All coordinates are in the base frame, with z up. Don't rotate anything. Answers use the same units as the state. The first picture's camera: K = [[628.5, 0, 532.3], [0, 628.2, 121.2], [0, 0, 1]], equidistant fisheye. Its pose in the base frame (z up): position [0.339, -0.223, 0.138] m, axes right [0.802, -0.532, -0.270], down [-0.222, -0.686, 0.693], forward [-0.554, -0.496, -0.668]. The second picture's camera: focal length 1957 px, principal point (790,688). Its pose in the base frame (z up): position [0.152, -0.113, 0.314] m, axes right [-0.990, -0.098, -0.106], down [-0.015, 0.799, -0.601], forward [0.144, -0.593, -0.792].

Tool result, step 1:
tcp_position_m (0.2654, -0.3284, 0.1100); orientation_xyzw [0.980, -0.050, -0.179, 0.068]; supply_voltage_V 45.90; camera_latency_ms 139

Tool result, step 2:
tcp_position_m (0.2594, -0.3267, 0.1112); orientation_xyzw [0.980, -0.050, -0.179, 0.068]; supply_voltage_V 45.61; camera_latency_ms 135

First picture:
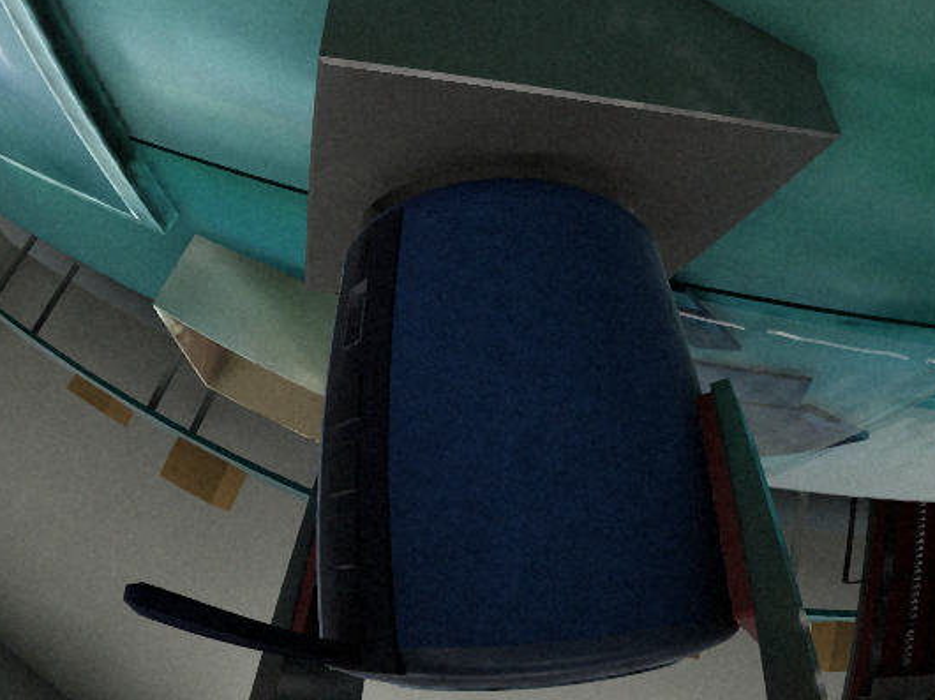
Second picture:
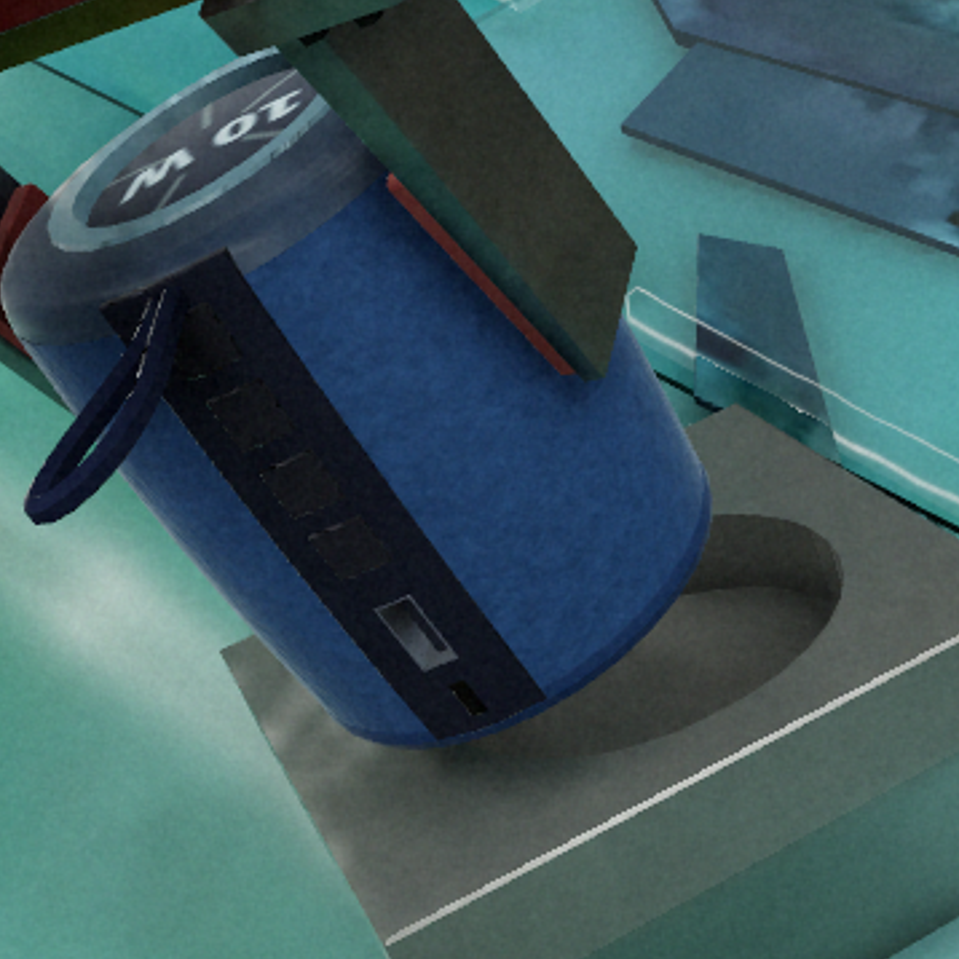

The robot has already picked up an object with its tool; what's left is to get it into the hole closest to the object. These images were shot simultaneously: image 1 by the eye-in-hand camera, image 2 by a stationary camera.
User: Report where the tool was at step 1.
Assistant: (0.2654, -0.3284, 0.1100)
